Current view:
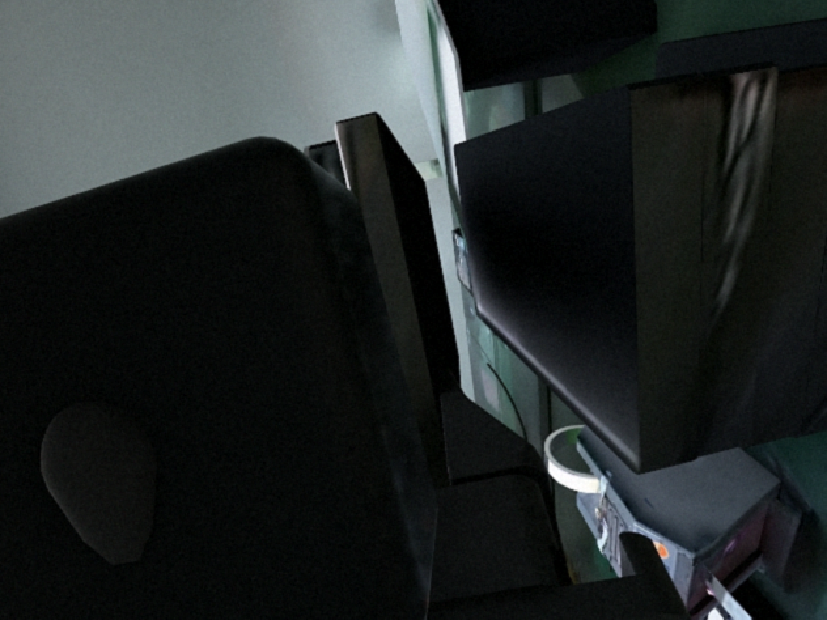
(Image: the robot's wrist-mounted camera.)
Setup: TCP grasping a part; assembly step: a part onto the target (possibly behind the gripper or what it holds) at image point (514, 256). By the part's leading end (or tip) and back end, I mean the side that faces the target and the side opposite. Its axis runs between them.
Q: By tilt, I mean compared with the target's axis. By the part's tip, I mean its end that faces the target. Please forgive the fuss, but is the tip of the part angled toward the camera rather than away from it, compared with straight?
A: Yes

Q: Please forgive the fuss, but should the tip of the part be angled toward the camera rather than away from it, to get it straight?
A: No

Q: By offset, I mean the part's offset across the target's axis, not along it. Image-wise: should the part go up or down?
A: Up

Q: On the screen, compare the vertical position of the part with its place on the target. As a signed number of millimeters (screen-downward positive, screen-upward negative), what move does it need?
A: -14.0 mm

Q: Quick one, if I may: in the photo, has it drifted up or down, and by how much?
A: Down, 14.0 mm

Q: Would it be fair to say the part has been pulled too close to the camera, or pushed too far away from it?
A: pulled

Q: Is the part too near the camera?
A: Yes
